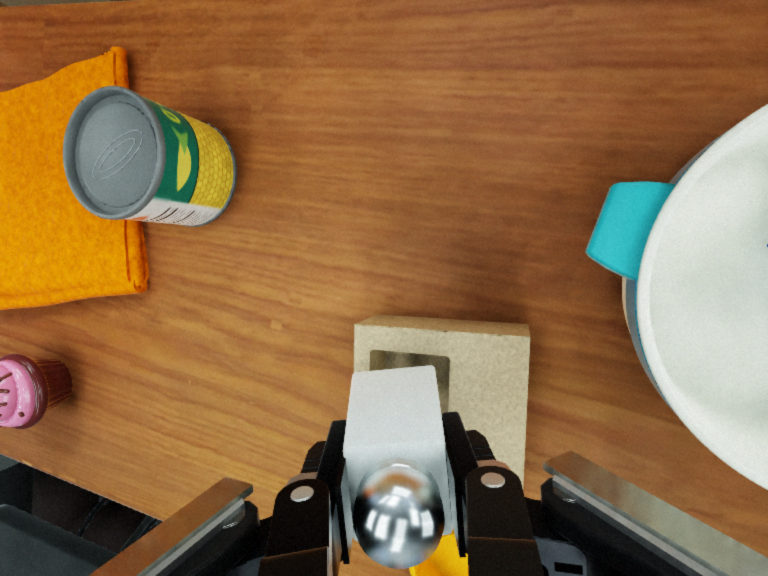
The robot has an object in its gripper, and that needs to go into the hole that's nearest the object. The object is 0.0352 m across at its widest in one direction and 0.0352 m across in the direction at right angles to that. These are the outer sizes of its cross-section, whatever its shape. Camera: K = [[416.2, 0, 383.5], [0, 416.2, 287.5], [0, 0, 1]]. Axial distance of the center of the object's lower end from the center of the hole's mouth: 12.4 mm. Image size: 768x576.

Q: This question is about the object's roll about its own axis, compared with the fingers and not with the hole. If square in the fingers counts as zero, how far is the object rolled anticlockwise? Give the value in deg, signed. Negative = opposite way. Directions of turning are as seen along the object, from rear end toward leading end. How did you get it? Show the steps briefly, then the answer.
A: Across its leading end, its midline runs from (356, 411) to (438, 404)
Square in the fingers, that would run from (356, 410) to (438, 404)
So it's rolled about 1° anticlockwise
Answer: +1
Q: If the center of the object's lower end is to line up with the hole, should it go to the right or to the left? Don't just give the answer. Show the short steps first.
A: Leading end at (397, 407), hole at (407, 393)
Gap along the axis ≈ 12.4 mm
Pushed straight in, it lands at (404, 398)
Its miss has a component of 3.2 px to the left
Scale that way ≈ 2.13 px/mm
Offset = 3.2 / 2.13 = 1.5 mm
Answer: Right
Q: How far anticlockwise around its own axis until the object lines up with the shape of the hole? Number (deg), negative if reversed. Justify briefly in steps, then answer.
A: Across its leading end, its midline runs from (356, 411) to (438, 404)
Matched to the hole, that would run from (356, 406) to (438, 408)
So it's rolled about 7° anticlockwise
Answer: -7
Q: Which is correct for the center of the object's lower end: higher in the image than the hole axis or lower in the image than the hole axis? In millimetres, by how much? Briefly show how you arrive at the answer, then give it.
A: Leading end at (397, 407), hole at (407, 393)
Gap along the axis ≈ 12.4 mm
Pushed straight in, it lands at (404, 398)
Its miss has a component of 5.5 px toward the bottom of the picture
Scale that way ≈ 2.14 px/mm
Offset = 5.5 / 2.14 = 2.6 mm
Answer: Lower, 2.6 mm
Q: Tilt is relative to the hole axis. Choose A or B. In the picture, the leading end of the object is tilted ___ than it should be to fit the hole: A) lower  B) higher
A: B
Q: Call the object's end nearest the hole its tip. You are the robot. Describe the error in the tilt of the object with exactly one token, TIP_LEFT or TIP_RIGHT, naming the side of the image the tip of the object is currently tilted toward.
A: TIP_LEFT
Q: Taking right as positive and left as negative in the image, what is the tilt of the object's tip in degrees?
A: -16°
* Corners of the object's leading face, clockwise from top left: (351, 371), (434, 364), (441, 443), (360, 450)
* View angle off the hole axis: 23°
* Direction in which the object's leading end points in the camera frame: [0.03, -0.11, 0.99]
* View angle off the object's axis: 22°
